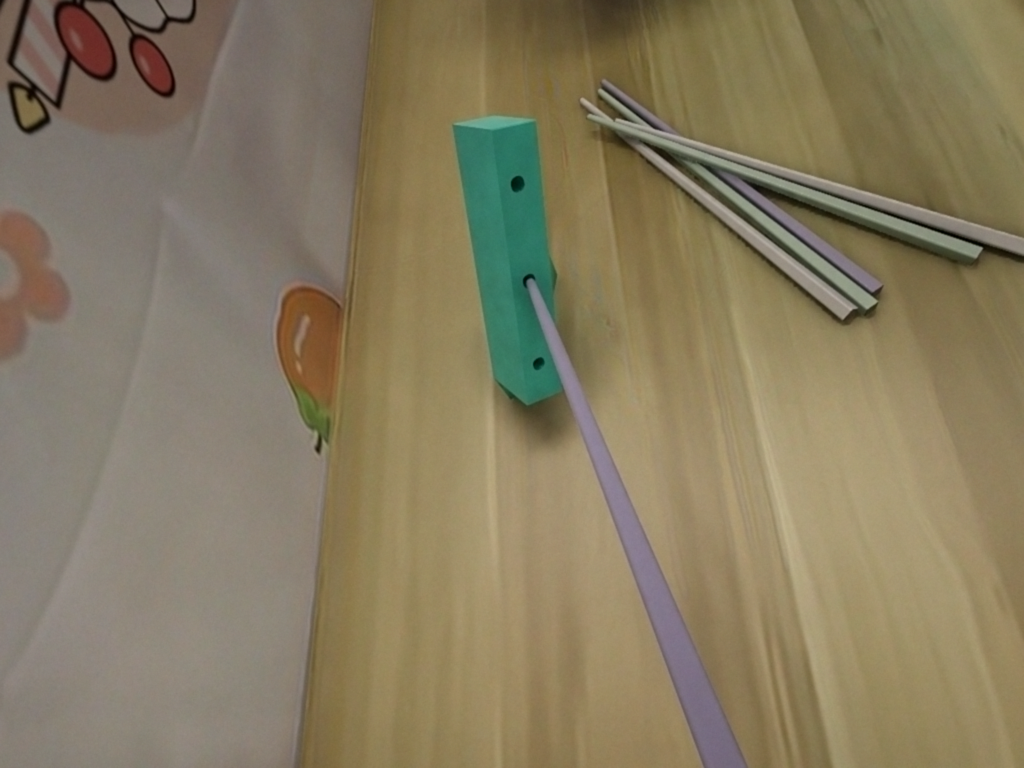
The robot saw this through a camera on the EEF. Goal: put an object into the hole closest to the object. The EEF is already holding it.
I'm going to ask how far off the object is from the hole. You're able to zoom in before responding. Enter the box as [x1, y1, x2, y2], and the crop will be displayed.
[500, 230, 600, 330]
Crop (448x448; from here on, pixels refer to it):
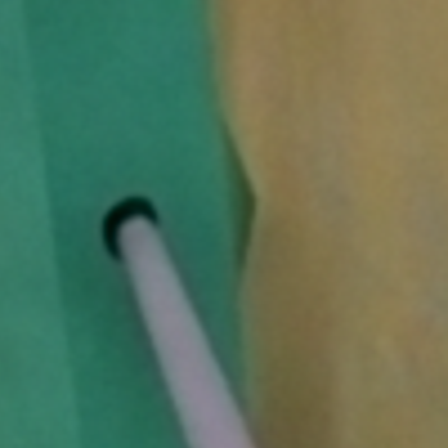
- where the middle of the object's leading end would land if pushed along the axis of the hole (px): (125, 228)
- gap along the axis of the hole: 2.1 mm
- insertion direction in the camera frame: [-0.49, -0.39, 0.78]
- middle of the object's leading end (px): (136, 234)
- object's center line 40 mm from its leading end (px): (214, 428)
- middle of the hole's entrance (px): (130, 228)
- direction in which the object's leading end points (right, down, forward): [-0.14, -0.56, 0.82]
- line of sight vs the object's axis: 26.8 degrees

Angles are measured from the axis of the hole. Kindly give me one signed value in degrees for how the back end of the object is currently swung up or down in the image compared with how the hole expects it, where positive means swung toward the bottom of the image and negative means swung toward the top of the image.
+17.2°

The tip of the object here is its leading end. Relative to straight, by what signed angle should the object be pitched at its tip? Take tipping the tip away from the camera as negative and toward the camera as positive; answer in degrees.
+14.2°

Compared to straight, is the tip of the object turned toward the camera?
No

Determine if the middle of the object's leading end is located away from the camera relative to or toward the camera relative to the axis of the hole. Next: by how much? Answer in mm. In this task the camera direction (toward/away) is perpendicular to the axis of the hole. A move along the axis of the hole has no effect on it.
toward, 0.5 mm
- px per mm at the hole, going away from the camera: 8.3
